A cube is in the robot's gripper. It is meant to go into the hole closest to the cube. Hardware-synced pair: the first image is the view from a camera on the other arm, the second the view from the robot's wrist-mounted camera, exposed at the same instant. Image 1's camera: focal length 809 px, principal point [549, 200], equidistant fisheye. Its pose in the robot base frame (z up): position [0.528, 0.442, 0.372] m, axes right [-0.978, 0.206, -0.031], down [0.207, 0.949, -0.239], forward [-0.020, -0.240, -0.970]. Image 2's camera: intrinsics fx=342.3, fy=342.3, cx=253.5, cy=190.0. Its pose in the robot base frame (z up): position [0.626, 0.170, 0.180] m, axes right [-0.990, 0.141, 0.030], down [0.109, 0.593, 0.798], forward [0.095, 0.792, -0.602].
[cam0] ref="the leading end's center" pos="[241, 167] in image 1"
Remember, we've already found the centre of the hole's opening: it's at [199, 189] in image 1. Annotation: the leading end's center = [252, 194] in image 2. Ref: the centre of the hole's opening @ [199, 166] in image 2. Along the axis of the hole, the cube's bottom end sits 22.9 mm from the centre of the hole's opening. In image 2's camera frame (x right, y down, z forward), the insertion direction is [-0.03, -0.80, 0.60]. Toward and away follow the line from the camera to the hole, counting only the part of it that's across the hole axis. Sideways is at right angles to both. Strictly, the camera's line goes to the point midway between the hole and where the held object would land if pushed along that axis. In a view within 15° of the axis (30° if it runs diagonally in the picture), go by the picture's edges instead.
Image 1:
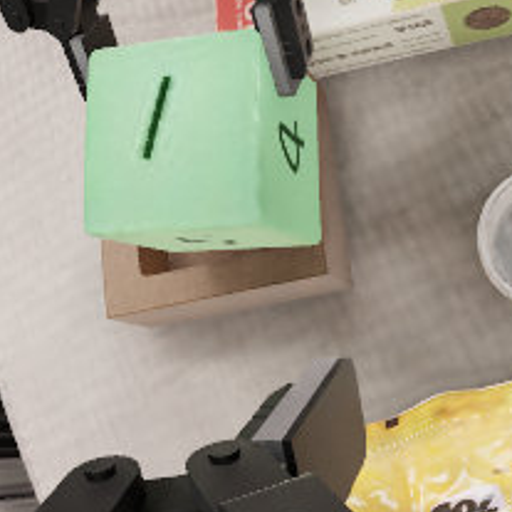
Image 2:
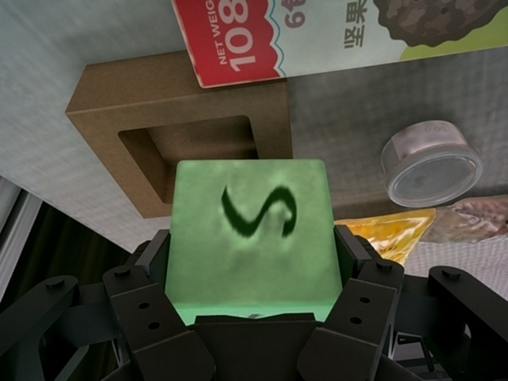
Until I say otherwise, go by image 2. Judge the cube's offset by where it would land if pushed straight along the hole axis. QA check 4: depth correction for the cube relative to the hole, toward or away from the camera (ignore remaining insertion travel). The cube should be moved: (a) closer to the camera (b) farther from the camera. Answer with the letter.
b
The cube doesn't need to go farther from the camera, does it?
Yes, it does.
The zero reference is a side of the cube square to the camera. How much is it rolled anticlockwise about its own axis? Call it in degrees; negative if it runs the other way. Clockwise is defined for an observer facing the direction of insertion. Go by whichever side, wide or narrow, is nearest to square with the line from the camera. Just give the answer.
-1
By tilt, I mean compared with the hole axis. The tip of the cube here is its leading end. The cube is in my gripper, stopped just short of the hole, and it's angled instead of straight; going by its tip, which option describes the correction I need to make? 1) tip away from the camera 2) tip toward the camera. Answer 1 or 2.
1
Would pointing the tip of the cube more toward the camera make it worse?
Yes
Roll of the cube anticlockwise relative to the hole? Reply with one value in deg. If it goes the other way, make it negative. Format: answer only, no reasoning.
-9
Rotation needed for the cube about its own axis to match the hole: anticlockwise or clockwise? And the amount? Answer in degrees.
Anticlockwise, 9 degrees
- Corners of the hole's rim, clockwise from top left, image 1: [128, 136], [264, 100], [280, 247], [137, 278]
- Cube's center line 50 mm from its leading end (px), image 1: [188, 142]
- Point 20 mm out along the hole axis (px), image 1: [179, 177]
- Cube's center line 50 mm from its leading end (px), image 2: [254, 282]
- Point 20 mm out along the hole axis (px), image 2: [197, 192]
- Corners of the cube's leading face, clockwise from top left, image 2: [177, 158], [327, 157], [306, 220], [196, 222]
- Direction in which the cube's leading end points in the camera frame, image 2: [-0.02, -0.85, 0.52]
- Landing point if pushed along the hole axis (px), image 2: [251, 163]
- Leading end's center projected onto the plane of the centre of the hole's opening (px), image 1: [260, 181]
